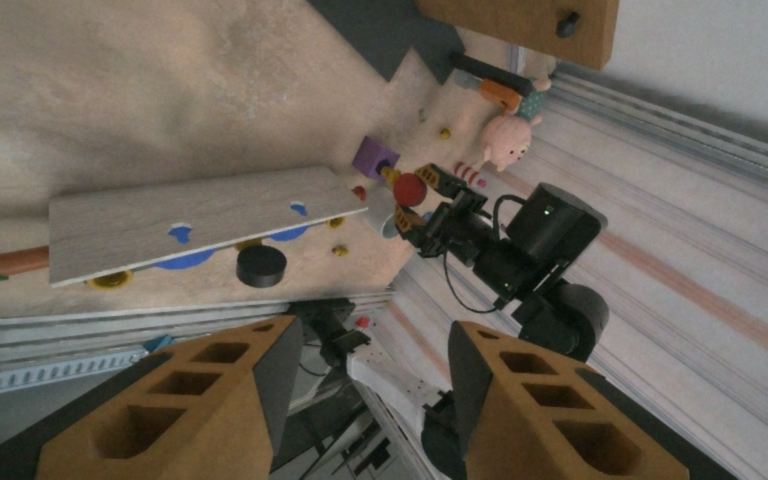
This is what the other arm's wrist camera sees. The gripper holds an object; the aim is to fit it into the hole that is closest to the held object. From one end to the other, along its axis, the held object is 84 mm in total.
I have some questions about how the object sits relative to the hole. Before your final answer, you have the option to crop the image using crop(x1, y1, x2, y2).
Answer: crop(340, 130, 440, 230)
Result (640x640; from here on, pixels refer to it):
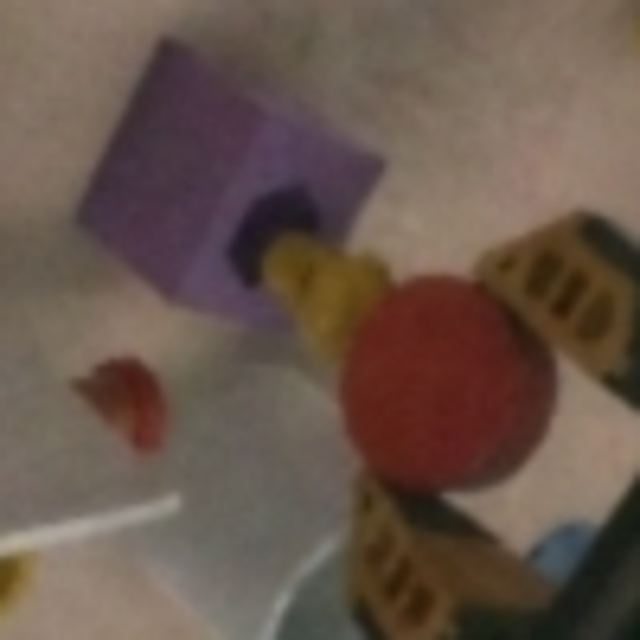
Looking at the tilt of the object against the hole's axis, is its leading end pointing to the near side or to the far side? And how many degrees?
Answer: 3° to the near side
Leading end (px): (281, 257)
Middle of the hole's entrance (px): (274, 236)
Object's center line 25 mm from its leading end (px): (348, 309)
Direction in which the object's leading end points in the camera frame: [-0.64, -0.61, 0.47]
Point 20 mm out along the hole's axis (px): (325, 277)
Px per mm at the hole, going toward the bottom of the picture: 4.2
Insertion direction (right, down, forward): [-0.60, -0.62, 0.50]
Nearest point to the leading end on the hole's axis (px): (280, 241)
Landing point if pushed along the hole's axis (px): (276, 252)
